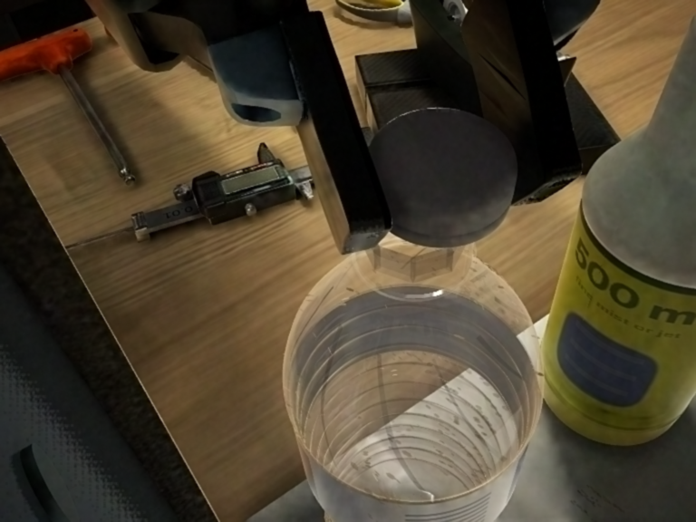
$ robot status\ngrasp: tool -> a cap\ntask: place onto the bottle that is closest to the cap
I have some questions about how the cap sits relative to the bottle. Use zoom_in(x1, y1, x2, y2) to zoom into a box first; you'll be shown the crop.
zoom_in(310, 80, 570, 340)
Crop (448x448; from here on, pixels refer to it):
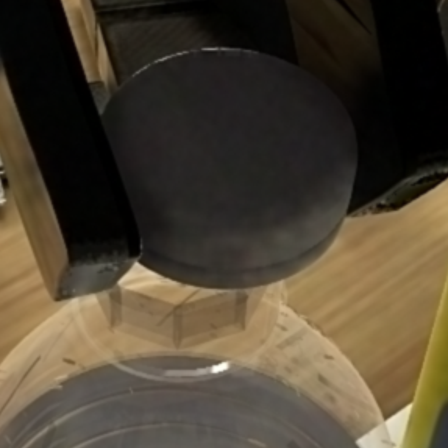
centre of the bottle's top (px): (179, 245)
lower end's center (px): (219, 192)
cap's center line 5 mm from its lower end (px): (223, 160)
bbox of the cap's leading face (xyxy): [94, 104, 345, 293]
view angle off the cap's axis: 42 degrees
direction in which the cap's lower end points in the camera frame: [0.03, 0.58, 0.81]
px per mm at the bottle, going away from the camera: 6.2
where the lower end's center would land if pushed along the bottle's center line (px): (215, 258)

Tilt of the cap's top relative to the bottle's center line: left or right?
right

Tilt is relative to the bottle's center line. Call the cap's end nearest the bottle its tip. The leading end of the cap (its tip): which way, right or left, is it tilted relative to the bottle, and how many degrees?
Left, 3°

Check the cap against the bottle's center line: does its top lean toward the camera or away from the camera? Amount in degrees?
toward, 6 degrees

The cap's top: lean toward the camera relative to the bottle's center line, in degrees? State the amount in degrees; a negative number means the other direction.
+6

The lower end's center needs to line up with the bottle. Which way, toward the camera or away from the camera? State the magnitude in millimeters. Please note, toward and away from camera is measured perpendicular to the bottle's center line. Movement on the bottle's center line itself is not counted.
away, 2.0 mm

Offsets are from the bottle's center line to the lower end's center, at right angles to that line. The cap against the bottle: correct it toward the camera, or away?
away

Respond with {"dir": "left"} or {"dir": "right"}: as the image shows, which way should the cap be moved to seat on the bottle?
{"dir": "left"}
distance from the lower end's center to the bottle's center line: 4.6 mm
